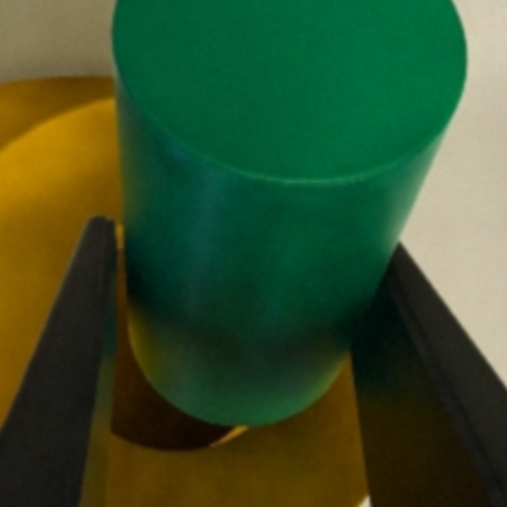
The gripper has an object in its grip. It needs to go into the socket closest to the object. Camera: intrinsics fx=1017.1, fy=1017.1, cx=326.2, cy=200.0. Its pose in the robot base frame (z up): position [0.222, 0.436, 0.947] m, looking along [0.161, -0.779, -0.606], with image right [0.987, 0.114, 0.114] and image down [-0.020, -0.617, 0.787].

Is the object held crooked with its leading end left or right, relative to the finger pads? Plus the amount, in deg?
1° right

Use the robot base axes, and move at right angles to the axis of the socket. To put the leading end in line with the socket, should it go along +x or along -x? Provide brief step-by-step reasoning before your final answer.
Move right ≈ -7.5 mm, along [0.99, -0.15, 0.01]
Move toward the bottom of the picture ≈ 0.7 mm, along [-0.07, -0.36, 0.93]
x: -7.5 × 0.99 + 0.7 × -0.07 = -7.5 mm
=> -x

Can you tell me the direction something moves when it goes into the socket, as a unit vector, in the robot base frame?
[-0.13, -0.92, -0.37]

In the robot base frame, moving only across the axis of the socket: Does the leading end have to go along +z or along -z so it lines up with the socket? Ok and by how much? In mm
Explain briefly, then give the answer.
Move right ≈ -7.5 mm, along [0.99, -0.15, 0.01]
Move toward the bottom of the picture ≈ 0.7 mm, along [-0.07, -0.36, 0.93]
z: -7.5 × 0.01 + 0.7 × 0.93 = 0.6 mm
=> 0.6 mm +z

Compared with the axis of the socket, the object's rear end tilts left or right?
left

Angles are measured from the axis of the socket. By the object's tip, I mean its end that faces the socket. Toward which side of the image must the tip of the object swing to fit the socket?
Left

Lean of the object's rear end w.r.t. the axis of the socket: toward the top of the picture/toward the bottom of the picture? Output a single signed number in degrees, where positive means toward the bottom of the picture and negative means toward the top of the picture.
-13

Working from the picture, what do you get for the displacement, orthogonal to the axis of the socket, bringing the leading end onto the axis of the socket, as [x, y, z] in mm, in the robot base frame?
[-7.5, 0.9, 0.5]

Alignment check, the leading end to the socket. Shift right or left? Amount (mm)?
7.5 mm left

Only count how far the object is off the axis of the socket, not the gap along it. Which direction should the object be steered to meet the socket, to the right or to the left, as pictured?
It should be steered to the left.

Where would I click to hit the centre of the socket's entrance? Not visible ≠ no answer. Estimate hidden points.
(179, 327)

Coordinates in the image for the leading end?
(241, 319)

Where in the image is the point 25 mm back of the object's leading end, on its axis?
(257, 230)

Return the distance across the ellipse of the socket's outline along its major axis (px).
241

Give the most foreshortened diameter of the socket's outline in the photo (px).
238

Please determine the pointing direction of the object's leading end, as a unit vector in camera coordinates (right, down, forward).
[-0.14, 0.50, 0.86]

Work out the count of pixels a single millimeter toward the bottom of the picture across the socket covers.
7.4

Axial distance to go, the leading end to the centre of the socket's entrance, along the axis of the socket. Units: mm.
Hard to tell when looking along the axis: about 0 to 9 mm. A look from the side would settle it.

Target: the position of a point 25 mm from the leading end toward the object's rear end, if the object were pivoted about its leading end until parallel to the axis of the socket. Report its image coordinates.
(287, 279)

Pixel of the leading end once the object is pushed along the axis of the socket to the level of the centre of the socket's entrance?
(234, 325)

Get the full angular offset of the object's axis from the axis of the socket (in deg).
15
